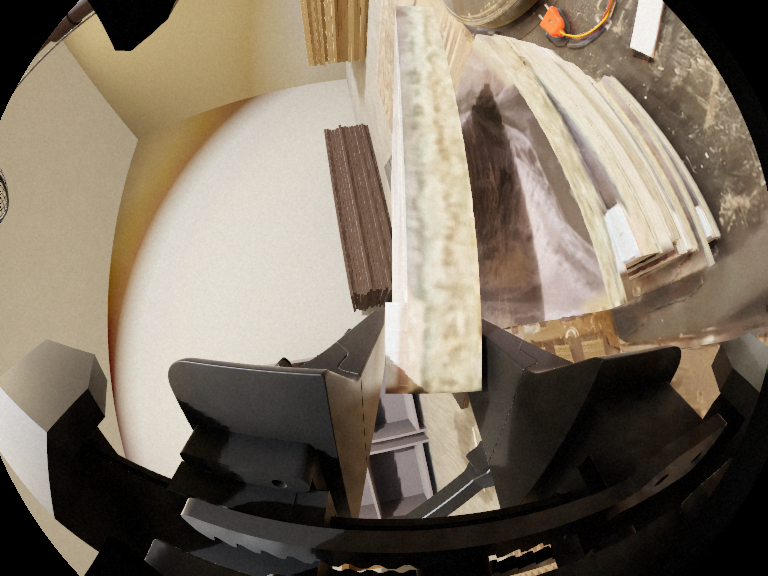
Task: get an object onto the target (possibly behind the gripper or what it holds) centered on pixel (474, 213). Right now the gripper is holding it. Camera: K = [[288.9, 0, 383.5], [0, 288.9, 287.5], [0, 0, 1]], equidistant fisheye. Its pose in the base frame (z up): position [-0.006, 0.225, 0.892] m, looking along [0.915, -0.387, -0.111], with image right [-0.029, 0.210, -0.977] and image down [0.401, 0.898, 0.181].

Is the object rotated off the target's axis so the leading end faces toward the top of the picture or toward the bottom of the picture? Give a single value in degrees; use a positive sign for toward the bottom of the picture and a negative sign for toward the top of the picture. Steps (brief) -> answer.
Leading end at (424, 220)
20 mm back along its center line: (395, 220)
If it were straight, that would be at (396, 224)
The difference has a component of 4.4 px toward the top of the picture
At about 1.47 px/mm, that's 4.4 / 1.47 = 3.0 mm
Its rear end leans asin(3.0 / 20) = 9° that way, so its leading end points toward the bottom of the picture
Answer: 9
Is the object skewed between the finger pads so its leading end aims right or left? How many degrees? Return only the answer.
Right, 90 degrees
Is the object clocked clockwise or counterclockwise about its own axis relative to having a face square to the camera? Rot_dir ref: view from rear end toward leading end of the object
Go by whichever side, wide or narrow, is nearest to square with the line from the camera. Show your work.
Across its leading end, its midline runs from (418, 119) to (428, 360)
Square to the camera, that would run from (422, 94) to (421, 346)
So it's rolled about 23° counterclockwise
Answer: Counterclockwise
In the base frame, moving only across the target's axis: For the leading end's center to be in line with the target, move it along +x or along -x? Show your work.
Move toward the bottom of the picture ≈ -0.7 mm, along [0.58, 0.82, 0.00]
Move to the far side ≈ 22.3 mm, along [0.82, -0.58, 0.00]
x: -0.7 × 0.58 + 22.3 × 0.82 = 17.9 mm
Answer: +x
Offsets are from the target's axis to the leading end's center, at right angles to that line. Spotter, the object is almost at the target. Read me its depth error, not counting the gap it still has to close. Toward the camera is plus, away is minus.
+22.3 mm
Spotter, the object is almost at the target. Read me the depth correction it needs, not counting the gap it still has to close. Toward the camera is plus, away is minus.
-22.3 mm
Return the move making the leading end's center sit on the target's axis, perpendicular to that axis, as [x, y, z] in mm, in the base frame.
[17.8, -13.5, 0.0]
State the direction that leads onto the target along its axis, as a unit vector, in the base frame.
[0.00, 0.00, -1.00]
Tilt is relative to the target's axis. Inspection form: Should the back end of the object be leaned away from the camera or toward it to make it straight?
The back end should be leaned 9° toward the camera.
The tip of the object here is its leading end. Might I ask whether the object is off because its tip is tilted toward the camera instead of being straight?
Yes
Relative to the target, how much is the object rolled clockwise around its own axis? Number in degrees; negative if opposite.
1
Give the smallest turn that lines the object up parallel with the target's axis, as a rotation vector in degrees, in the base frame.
[-12, -2, 0]
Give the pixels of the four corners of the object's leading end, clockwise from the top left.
(432, 6), (481, 390), (413, 351), (409, 181)
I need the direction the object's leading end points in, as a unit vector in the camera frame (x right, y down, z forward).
[1.00, 0.00, -0.01]
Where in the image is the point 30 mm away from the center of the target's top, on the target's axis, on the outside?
(440, 217)
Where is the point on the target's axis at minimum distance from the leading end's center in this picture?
(416, 220)
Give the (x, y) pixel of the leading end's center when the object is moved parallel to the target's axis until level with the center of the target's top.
(488, 212)
